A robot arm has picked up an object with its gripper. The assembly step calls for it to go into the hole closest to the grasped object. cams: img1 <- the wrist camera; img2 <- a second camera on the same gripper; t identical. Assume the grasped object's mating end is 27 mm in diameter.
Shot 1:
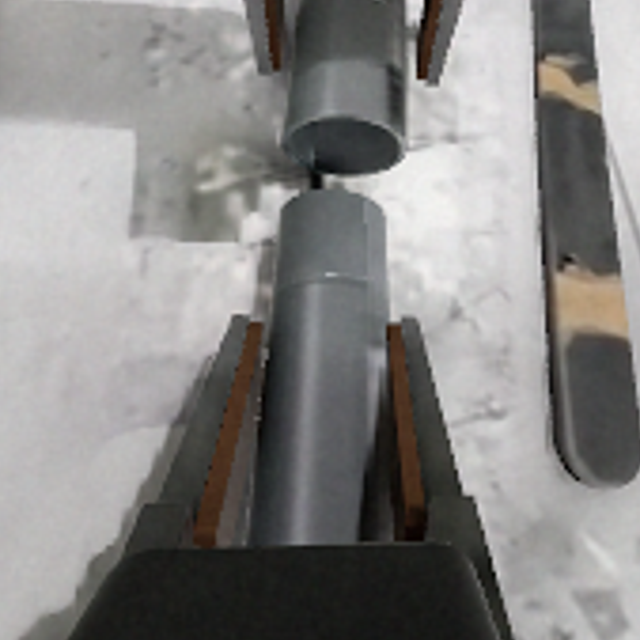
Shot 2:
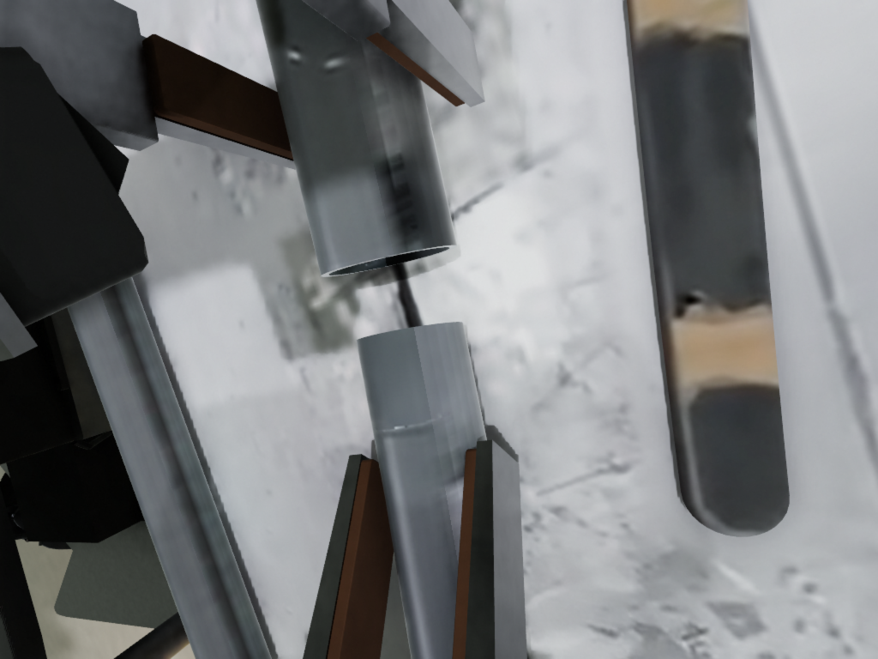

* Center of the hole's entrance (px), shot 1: (344, 146)
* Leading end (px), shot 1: (332, 219)
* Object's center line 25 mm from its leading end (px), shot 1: (327, 315)
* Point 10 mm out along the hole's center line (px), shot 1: (342, 181)
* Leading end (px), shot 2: (410, 331)
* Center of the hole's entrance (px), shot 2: (389, 259)
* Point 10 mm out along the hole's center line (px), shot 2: (399, 300)
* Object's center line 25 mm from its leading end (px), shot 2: (426, 431)
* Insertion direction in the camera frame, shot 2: [-0.23, -0.97, -0.08]
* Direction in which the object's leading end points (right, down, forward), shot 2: [-0.17, -0.98, 0.07]
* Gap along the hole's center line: 18.1 mm
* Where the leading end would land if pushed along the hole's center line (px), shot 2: (393, 260)
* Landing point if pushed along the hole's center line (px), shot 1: (337, 155)
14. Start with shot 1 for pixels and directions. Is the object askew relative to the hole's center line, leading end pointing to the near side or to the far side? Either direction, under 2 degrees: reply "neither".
Far side
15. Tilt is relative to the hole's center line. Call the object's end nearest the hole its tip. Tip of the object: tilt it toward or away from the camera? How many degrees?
Toward, 9°
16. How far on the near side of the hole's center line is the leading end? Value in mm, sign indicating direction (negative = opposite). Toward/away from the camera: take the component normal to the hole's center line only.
-5.1
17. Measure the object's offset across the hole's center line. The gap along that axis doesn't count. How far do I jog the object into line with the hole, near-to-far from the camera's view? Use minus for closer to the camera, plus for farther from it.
-5.1 mm
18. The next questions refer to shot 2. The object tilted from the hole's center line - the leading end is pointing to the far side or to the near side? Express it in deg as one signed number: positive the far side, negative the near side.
+8
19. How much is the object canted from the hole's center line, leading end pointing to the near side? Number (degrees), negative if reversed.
-8
